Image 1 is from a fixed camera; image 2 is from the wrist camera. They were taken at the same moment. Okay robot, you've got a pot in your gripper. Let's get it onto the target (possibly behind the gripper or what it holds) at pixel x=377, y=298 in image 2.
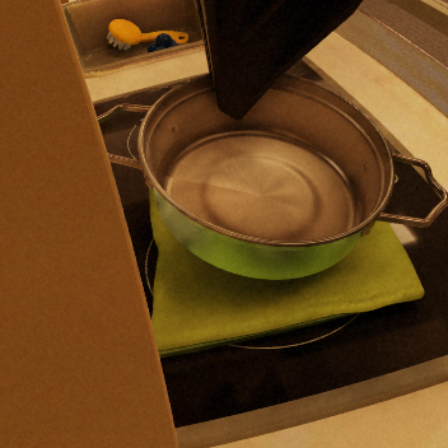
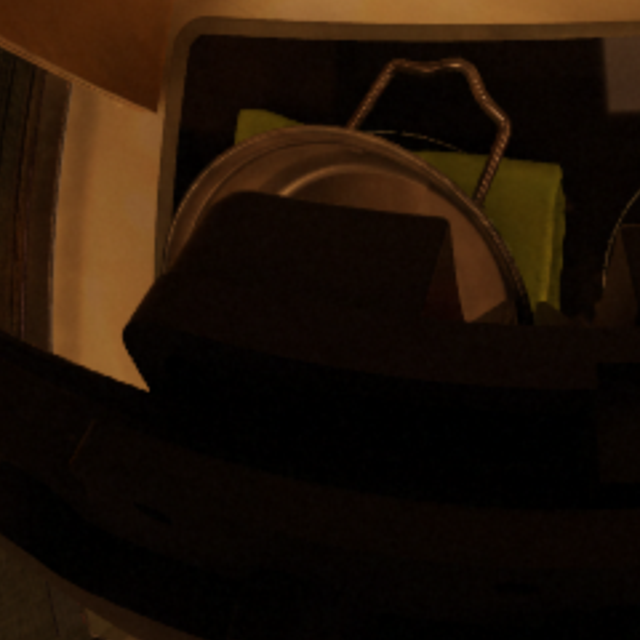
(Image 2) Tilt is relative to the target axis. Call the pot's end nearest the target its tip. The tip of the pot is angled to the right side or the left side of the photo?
It is angled to the right side.
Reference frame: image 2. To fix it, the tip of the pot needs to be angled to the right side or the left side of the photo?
It needs to be angled to the left side.
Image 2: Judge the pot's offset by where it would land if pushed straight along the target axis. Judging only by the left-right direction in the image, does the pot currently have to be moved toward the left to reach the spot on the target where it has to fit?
Yes
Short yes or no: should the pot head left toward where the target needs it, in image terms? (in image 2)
Yes
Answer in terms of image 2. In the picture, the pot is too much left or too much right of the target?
Too much right
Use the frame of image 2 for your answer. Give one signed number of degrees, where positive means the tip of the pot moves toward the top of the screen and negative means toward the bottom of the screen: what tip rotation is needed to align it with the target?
-7.5
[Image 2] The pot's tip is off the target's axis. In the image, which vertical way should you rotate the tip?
Down
